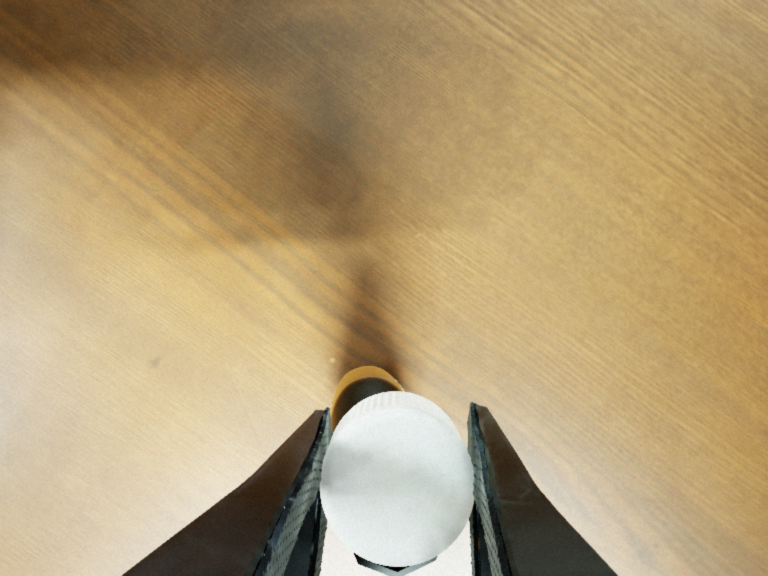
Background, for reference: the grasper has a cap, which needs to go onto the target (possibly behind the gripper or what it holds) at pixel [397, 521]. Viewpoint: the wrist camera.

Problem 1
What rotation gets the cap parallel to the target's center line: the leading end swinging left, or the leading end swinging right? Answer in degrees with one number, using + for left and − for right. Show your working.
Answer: Leading end at [396, 460]
10 mm back along its center line: [396, 475]
If it were straight, that would be at [401, 476]
The difference has a component of 4.1 px left
At about 4.98 px/mm, that's 4.1 / 4.98 = 0.8 mm
Its tail end leans asin(0.8 / 10) = 5° that way, so its leading end points right
So: +5
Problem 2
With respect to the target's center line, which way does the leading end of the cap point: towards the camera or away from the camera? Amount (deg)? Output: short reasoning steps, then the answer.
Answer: Leading end at [396, 460]
10 mm back along its center line: [396, 475]
If it were straight, that would be at [401, 476]
The difference has a component of 1.9 px towards the camera
At about 5.06 px/mm, that's 1.9 / 5.06 = 0.4 mm
Its tail end leans asin(0.4 / 10) = 2° that way, so its leading end points away from the camera
So: Away, 2 degrees
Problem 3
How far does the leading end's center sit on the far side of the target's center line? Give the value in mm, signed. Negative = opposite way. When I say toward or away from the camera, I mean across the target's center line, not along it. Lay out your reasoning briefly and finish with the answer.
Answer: Leading end at [396, 460], target at [397, 521]
Gap along the axis ≈ 3.7 mm
Pushed straight on, it lands at [394, 455]
Its miss has a component of 64.0 px towards the camera
Scale that way ≈ 4.41 px/mm
Offset = 64.0 / 4.41 = 14.5 mm
So: -14.5
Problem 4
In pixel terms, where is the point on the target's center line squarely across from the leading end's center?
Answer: [399, 529]
